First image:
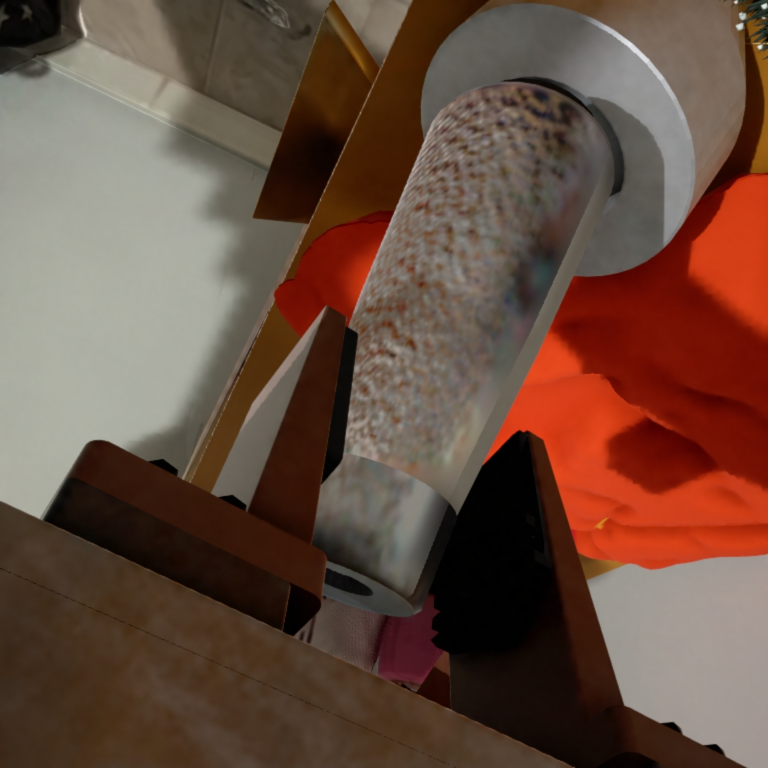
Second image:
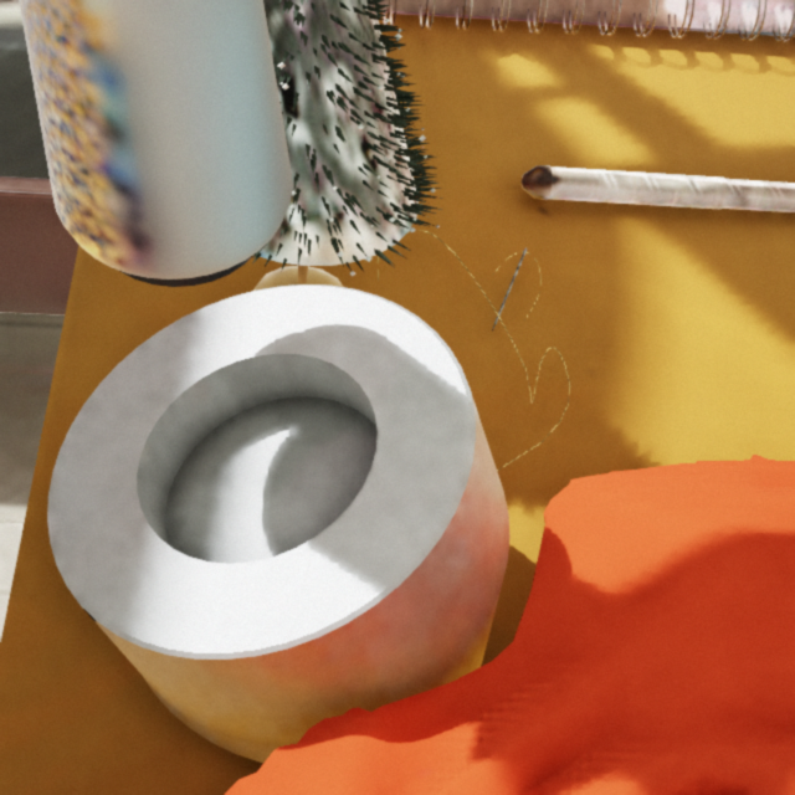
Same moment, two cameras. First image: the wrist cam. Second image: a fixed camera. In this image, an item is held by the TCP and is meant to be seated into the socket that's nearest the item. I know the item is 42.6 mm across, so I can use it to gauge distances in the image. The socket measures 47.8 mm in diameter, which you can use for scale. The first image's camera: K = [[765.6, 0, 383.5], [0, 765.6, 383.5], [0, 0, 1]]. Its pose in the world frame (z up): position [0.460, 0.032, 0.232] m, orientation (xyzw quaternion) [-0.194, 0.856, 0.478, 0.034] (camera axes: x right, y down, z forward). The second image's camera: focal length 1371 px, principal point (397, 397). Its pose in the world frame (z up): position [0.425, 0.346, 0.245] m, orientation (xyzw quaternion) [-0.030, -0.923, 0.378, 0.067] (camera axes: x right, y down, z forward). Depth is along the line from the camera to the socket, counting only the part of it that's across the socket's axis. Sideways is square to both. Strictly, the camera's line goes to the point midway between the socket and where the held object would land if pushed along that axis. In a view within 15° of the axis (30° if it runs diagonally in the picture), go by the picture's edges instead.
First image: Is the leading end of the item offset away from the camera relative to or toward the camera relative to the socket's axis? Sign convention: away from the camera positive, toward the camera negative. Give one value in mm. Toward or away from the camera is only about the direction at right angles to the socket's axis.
-31
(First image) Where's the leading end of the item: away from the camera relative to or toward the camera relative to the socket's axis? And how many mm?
Toward, 31 mm
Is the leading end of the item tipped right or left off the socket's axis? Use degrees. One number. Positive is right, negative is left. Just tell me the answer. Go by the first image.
-14
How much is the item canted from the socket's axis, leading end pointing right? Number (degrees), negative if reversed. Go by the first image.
-14
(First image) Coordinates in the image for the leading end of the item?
(530, 135)
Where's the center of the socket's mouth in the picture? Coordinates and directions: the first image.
(544, 157)
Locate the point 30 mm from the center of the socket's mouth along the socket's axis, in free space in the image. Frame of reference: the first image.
(490, 216)
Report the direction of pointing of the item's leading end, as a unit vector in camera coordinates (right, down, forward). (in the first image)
[0.37, -0.82, 0.44]
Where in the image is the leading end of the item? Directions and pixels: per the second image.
(180, 225)
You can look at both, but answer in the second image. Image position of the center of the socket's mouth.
(255, 453)
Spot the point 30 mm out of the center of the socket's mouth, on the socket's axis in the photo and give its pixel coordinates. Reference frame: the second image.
(200, 356)
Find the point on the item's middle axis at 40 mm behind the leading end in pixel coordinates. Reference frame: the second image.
(153, 53)
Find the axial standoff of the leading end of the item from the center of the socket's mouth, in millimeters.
32 mm
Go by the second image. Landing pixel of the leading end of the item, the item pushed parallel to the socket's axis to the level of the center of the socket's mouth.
(237, 332)
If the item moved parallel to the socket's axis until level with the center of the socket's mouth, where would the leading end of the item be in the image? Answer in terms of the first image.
(592, 68)
